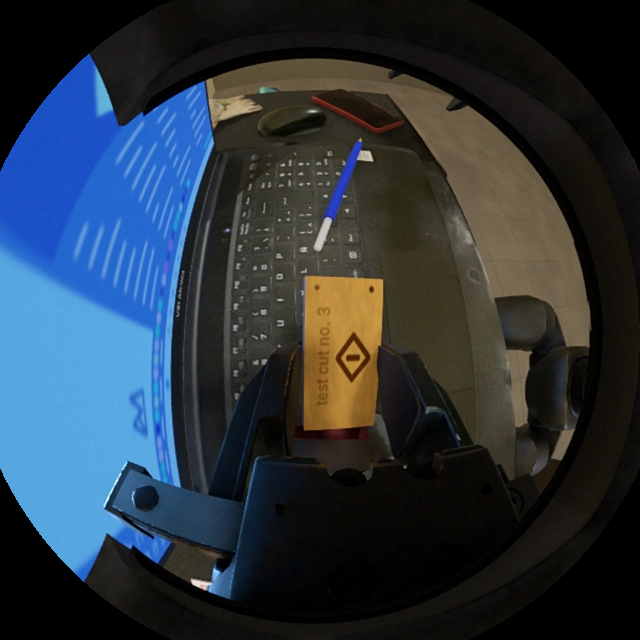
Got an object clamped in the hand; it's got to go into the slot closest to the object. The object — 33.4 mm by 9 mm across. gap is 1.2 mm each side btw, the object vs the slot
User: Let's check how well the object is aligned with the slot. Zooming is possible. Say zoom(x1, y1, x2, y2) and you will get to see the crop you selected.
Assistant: zoom(180, 220, 460, 500)
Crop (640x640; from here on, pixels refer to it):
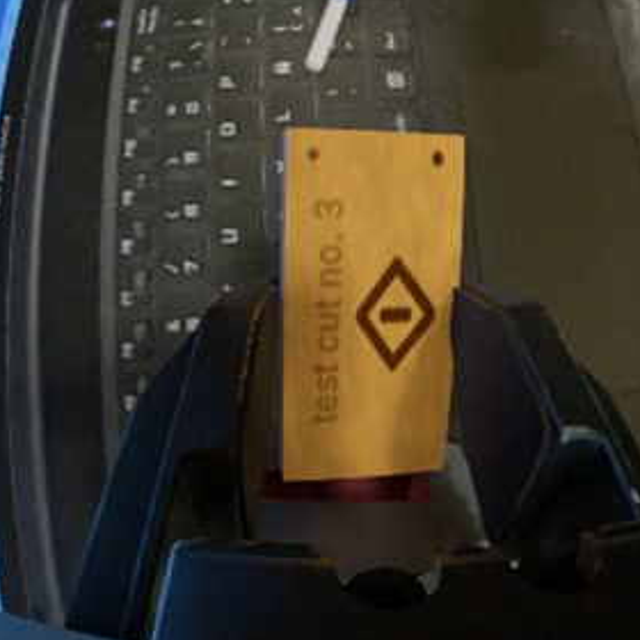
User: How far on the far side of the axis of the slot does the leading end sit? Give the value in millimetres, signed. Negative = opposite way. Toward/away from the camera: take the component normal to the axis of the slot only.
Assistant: -0.6
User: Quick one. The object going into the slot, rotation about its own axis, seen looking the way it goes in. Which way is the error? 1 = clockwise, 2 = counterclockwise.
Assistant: 2
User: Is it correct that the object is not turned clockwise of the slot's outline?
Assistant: Yes
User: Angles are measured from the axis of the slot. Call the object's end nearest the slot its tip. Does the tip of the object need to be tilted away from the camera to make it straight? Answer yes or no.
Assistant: yes
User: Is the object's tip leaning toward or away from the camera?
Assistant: It's leaning toward the camera.
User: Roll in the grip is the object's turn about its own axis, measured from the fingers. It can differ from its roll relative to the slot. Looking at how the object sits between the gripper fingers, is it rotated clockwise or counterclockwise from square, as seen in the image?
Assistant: Counterclockwise
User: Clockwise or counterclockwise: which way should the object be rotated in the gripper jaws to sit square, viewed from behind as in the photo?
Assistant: Clockwise
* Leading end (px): (360, 466)
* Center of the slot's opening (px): (335, 486)
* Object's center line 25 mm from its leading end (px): (366, 356)
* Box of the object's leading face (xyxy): [279, 450, 442, 482]
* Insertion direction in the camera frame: [-0.04, 0.99, 0.13]
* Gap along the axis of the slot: 5.9 mm
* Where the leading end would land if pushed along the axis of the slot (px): (358, 489)
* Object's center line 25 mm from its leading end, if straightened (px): (369, 357)
